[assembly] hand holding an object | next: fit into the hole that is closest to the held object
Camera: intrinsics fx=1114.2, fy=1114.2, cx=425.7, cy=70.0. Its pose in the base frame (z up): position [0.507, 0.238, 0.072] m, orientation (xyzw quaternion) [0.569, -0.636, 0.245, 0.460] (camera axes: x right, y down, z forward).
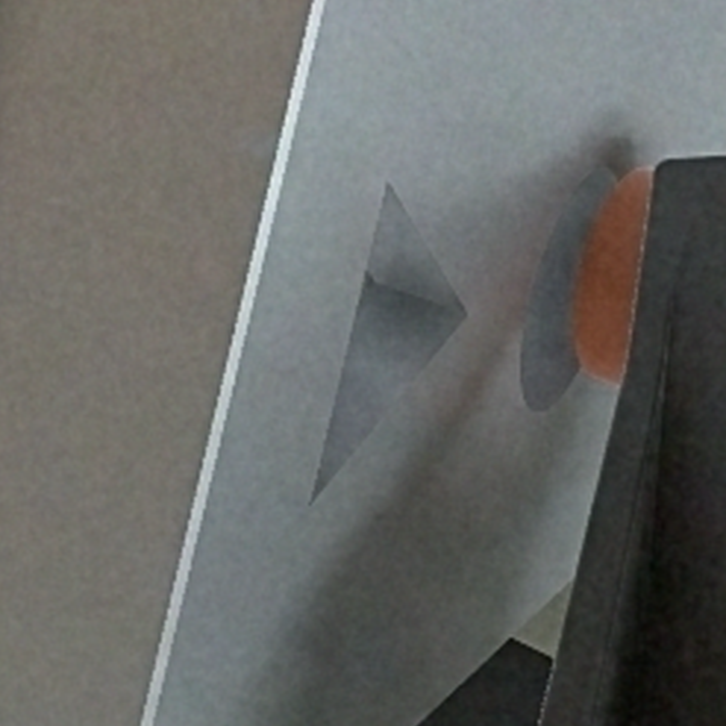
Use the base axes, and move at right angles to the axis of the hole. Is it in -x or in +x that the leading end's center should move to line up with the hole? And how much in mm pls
1.7 mm -x
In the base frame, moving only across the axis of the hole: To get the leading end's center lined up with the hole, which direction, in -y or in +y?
+y
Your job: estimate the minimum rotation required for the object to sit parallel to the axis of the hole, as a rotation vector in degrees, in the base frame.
[6, -4, 0]
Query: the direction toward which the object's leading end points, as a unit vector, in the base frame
[-0.07, -0.11, -0.99]
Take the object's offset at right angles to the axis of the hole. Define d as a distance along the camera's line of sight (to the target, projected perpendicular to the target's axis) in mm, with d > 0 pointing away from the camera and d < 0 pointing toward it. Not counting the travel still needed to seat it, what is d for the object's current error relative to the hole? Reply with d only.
3.7
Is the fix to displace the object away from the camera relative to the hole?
No
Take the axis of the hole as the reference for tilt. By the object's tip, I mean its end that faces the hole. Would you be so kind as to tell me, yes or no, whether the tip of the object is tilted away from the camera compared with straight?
Yes
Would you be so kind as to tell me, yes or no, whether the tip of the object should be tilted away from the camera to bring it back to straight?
No
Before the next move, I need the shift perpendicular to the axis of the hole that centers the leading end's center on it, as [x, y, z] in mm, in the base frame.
[-1.7, 5.1, 0.0]
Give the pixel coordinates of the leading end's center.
(625, 271)
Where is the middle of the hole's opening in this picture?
(574, 289)
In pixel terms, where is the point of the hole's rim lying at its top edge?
(609, 169)
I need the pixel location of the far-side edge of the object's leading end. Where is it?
(662, 284)
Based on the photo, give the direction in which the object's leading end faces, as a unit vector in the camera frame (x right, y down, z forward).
[-0.81, -0.17, 0.57]
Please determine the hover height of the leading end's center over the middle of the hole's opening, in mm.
4.5
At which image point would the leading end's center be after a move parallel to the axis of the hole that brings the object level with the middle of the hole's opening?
(591, 261)
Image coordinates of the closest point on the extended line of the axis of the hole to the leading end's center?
(609, 300)
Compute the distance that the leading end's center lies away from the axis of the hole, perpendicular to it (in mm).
5.4
